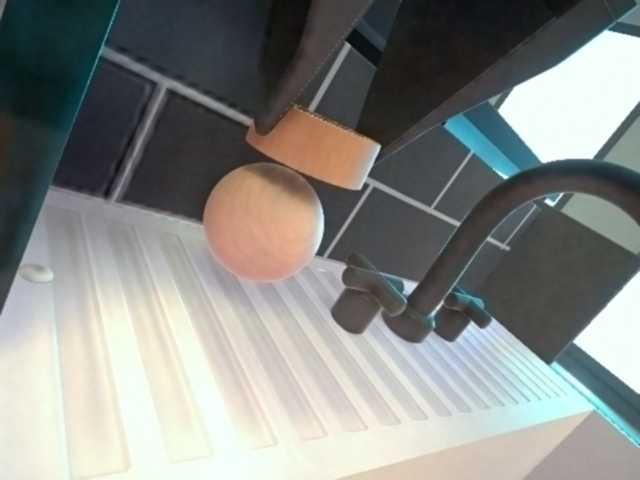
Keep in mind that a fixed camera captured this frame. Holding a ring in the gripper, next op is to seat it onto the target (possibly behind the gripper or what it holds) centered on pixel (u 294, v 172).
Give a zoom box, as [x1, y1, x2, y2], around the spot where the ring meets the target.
[210, 70, 400, 260]
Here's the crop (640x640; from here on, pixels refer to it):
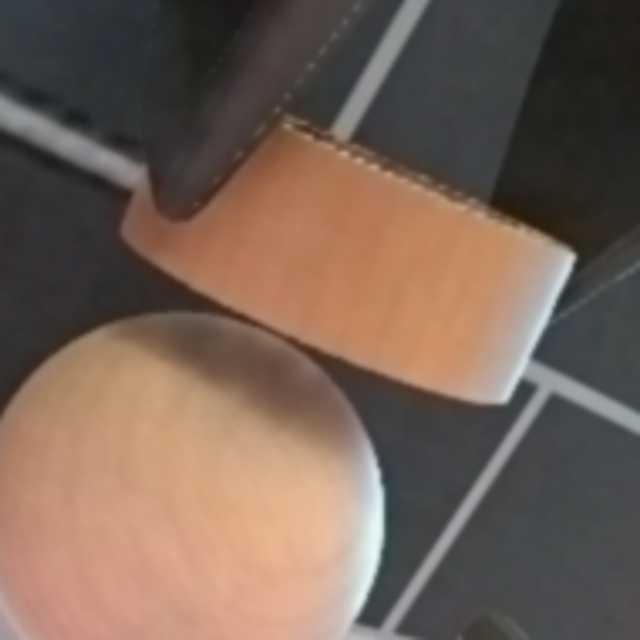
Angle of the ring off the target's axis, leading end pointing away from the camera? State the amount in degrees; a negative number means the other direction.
-0.5
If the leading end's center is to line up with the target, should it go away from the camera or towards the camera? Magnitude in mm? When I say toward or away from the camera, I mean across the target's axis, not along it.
towards, 1 mm
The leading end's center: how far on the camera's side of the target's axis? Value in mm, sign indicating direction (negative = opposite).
-1
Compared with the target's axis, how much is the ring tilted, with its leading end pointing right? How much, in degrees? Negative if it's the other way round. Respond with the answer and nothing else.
7.9
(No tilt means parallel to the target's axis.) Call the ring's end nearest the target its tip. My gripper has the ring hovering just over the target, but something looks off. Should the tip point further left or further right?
Further left.
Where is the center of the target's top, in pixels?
(283, 346)
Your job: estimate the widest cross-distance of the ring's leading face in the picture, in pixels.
422 px
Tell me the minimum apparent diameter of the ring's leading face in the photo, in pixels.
59 px
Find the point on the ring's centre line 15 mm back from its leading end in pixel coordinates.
(380, 167)
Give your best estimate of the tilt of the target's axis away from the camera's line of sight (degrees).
79.7°
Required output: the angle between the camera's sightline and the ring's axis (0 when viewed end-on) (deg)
82.1°
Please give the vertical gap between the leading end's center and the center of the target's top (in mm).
4 mm
